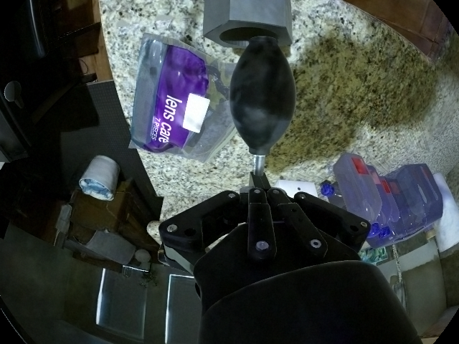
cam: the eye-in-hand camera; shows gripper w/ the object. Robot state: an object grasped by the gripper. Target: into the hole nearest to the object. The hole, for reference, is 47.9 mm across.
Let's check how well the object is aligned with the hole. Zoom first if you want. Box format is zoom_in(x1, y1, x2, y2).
zoom_in(170, 0, 410, 240)
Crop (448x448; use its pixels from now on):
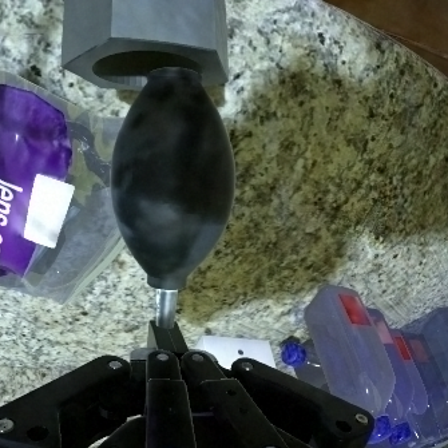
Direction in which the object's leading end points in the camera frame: [0.01, -0.93, -0.36]
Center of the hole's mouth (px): (148, 71)
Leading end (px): (174, 75)
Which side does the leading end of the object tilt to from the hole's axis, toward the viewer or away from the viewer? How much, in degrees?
Away, 1 degree
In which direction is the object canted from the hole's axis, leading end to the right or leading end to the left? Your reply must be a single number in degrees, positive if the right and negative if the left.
-1
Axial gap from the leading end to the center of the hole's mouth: 1.2 mm
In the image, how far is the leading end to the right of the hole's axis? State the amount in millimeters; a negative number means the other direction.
11.2
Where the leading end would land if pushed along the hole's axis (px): (174, 73)
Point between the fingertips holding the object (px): (160, 338)
